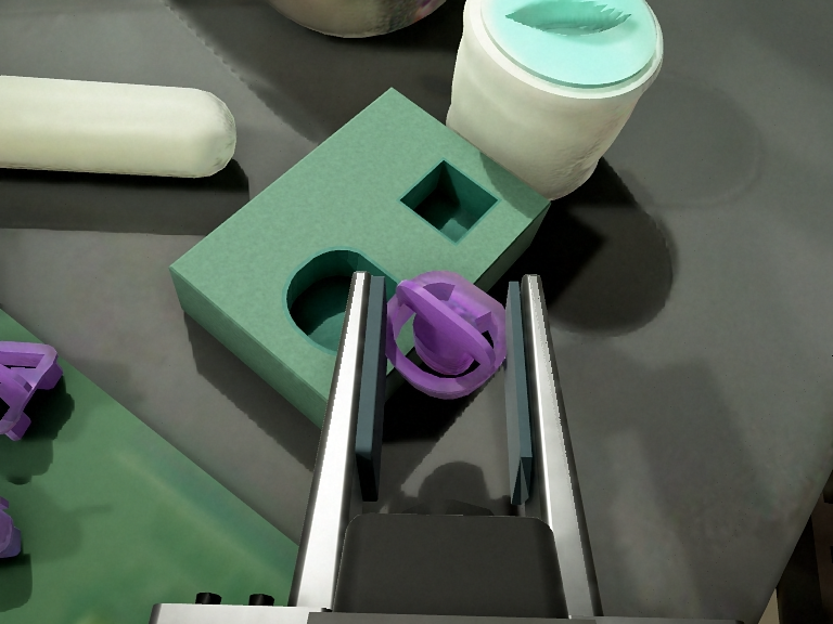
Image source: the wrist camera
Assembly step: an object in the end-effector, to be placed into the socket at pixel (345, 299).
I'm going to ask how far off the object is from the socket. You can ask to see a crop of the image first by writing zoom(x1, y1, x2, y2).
zoom(140, 140, 600, 600)
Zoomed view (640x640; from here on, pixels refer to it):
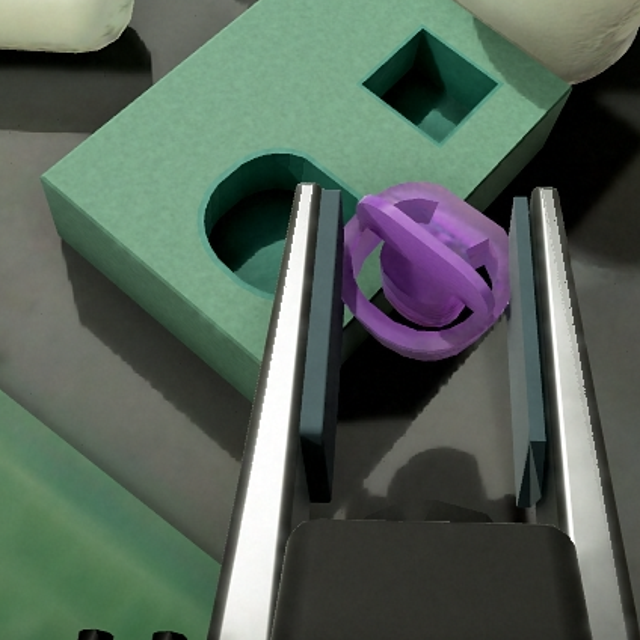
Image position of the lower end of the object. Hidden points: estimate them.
[424, 288]
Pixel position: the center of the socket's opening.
[286, 222]
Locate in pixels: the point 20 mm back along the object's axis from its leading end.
[425, 242]
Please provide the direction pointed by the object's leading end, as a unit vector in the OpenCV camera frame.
[0.02, 0.40, 0.92]
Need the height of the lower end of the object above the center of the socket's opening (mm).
11.8 mm
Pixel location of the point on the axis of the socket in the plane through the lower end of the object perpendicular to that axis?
[289, 190]
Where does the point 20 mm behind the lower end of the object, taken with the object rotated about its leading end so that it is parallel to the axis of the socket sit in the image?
[445, 235]
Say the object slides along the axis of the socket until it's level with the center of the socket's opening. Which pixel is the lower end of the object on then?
[413, 315]
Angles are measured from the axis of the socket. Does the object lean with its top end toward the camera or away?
toward
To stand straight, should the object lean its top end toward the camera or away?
away
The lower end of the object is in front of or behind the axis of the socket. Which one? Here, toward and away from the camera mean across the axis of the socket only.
In front
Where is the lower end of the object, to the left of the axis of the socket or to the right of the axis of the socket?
Right
